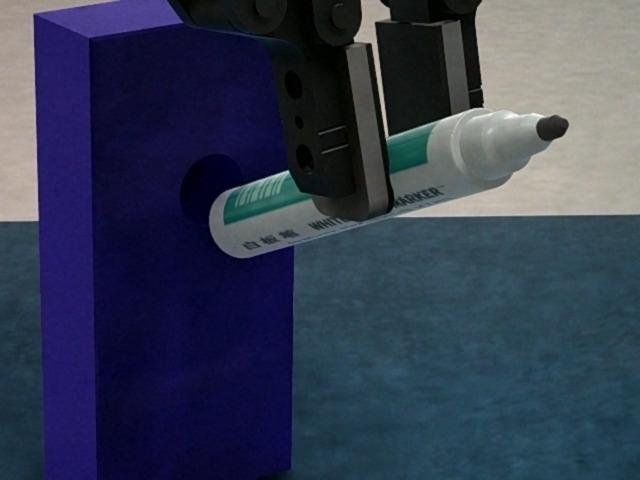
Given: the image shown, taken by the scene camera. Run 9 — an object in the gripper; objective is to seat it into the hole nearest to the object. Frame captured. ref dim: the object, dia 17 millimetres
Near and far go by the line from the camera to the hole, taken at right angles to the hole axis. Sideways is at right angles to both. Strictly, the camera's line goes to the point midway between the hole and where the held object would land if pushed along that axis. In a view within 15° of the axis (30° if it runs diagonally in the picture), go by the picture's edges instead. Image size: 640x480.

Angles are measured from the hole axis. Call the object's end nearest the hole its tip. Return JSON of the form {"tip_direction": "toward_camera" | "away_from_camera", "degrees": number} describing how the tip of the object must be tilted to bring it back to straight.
{"tip_direction": "toward_camera", "degrees": 16}

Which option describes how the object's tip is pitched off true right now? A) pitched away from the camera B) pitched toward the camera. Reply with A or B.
A

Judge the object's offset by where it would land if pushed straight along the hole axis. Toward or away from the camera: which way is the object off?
Away from the camera

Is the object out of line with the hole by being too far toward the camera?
No

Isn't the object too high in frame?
No

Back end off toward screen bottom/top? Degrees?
Toward screen top, 20°

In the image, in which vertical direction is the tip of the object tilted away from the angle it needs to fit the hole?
Down

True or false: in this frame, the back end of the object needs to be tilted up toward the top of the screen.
False
